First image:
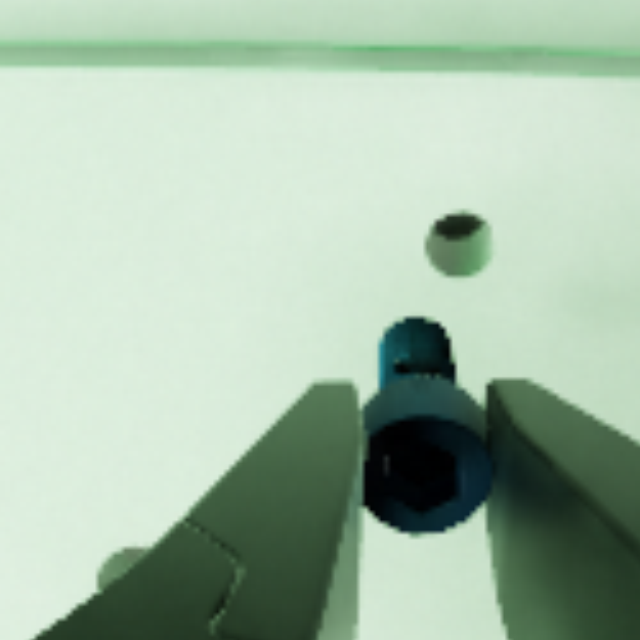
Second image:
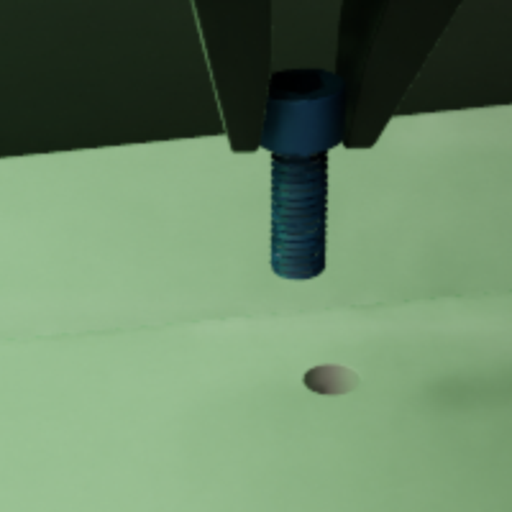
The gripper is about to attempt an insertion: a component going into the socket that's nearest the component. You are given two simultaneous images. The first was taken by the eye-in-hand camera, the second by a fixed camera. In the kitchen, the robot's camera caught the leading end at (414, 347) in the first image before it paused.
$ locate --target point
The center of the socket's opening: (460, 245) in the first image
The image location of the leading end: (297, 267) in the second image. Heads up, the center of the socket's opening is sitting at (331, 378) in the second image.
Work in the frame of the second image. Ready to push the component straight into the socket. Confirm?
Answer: No. Shift the component 5 mm to the right and 4 mm further from the camera. Then guide it straight in.
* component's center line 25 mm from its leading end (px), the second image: (298, 110)
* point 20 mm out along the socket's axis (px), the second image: (334, 272)
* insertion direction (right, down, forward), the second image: [0.11, 0.81, 0.57]
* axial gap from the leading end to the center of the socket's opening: 23 mm
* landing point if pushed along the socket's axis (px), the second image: (297, 393)
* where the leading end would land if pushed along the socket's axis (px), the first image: (412, 268)
